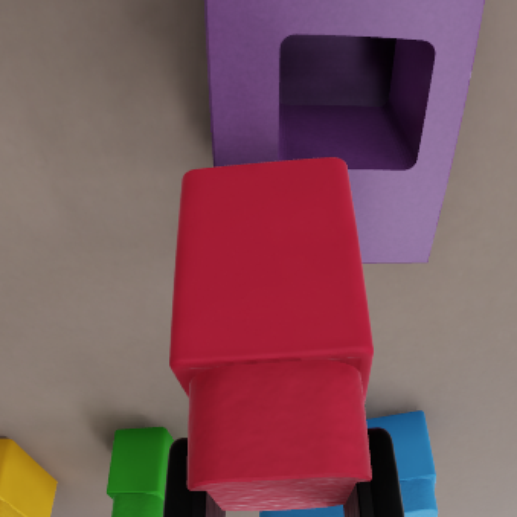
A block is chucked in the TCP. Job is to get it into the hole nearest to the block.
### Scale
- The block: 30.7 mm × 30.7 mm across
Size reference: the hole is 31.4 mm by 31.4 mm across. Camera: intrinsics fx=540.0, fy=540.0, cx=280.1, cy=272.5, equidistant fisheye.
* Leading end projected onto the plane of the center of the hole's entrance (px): (269, 174)
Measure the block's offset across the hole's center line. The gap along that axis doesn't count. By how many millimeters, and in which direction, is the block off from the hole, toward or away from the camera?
13.8 mm away from the camera
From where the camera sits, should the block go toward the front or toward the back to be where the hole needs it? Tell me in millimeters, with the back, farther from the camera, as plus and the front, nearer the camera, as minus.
-13.8 mm
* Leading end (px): (270, 216)
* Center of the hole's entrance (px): (354, 106)
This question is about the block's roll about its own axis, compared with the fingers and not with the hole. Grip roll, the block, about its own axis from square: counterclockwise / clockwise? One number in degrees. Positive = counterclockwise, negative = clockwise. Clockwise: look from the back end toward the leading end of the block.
2.7
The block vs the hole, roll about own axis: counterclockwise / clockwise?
Counterclockwise
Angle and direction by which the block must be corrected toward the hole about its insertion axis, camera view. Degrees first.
5.6° clockwise
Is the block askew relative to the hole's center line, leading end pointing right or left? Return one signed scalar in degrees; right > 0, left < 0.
1.0
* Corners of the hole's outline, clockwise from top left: (280, 34), (437, 41), (415, 170), (277, 169)
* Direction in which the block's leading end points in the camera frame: [-0.04, -0.82, 0.57]
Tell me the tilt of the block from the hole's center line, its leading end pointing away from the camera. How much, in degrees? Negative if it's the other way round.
-11.6
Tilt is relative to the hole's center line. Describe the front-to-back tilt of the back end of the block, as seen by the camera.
Leaning away from the camera
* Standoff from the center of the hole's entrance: 15.4 mm
